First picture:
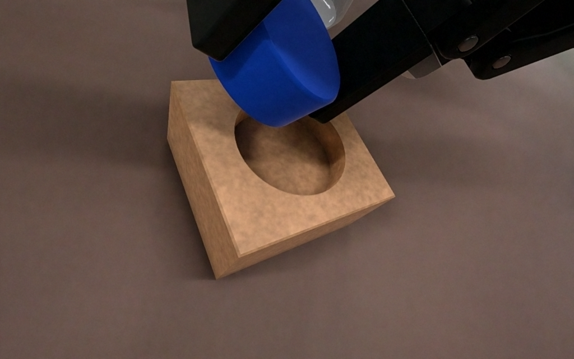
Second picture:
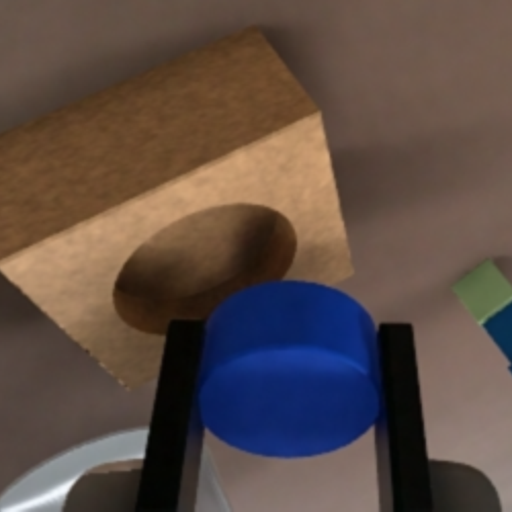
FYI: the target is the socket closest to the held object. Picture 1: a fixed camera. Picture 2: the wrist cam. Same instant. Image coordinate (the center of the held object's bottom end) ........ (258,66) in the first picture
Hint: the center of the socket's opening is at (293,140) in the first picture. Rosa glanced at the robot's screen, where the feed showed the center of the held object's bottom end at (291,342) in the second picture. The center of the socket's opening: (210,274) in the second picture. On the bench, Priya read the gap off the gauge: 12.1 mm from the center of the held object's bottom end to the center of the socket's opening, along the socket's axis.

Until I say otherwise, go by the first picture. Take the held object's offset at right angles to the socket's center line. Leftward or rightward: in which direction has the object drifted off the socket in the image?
Leftward
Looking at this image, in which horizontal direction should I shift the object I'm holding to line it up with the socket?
To the right.
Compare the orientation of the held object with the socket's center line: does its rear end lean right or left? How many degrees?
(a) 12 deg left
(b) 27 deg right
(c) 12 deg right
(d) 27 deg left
b
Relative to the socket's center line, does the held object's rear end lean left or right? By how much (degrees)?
Right, 27 deg
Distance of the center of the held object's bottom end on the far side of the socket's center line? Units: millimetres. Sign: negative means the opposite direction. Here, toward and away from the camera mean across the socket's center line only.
+8.0
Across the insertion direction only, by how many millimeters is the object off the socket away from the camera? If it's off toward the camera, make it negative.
+8.0 mm
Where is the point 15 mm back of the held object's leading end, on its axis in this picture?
(298,37)
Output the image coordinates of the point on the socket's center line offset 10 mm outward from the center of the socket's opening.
(307,121)
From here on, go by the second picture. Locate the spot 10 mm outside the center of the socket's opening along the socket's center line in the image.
(228,311)
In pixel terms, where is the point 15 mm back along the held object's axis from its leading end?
(289,400)
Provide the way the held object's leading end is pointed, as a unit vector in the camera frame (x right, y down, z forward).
[-0.03, -0.62, 0.78]
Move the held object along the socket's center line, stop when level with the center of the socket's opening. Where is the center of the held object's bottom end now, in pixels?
(269,301)
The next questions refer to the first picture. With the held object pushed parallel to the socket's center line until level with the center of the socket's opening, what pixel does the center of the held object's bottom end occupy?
(247,94)
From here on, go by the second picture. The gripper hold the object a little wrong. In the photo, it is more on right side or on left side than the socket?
Right side
